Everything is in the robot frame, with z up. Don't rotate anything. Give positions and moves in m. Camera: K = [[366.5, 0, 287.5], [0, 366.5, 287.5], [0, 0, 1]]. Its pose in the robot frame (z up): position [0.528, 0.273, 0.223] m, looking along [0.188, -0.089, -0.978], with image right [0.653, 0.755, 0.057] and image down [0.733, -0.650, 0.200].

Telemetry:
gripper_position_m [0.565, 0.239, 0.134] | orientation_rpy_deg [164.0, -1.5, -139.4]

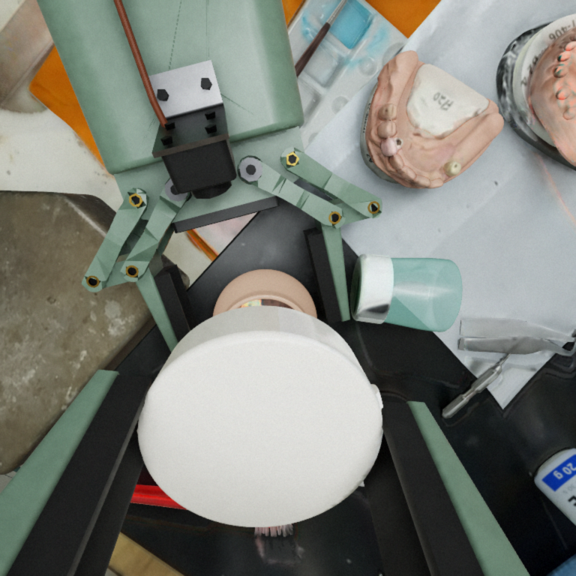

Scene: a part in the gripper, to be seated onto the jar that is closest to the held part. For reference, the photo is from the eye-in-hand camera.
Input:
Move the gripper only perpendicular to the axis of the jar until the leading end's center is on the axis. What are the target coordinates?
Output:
[0.576, 0.230, 0.134]
